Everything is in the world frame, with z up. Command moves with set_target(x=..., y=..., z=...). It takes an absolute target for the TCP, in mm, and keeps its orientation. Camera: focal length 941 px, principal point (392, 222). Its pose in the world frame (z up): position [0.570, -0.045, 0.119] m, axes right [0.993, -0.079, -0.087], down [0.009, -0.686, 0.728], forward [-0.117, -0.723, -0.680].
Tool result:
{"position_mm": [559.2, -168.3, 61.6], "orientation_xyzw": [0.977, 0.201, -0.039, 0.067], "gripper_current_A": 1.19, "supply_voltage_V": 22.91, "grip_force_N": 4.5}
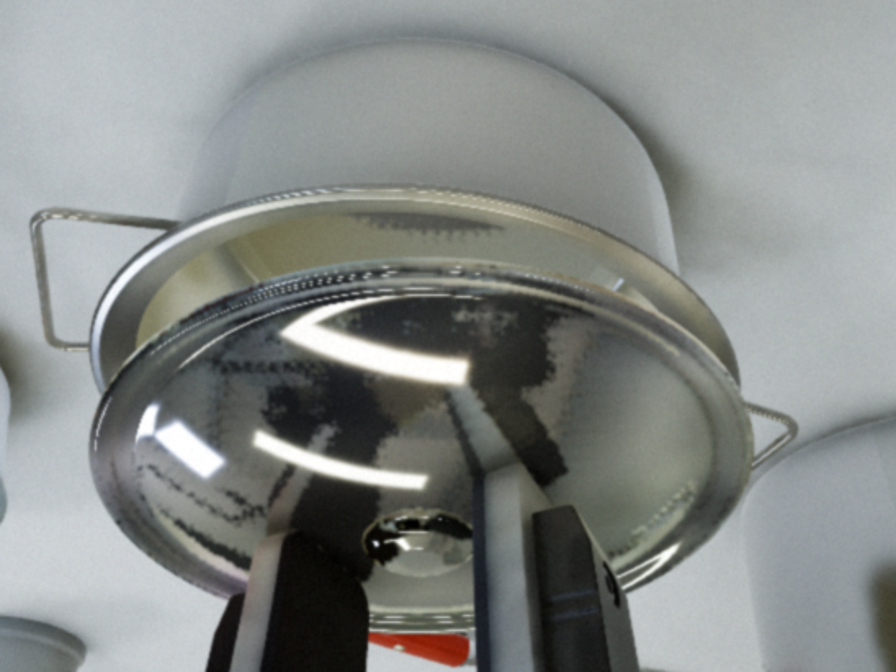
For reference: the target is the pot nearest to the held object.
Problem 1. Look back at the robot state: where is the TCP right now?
[559.2, -168.3, 61.6]
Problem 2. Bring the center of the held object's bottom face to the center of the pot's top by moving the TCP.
set_target(x=556.2, y=-171.6, z=47.3)
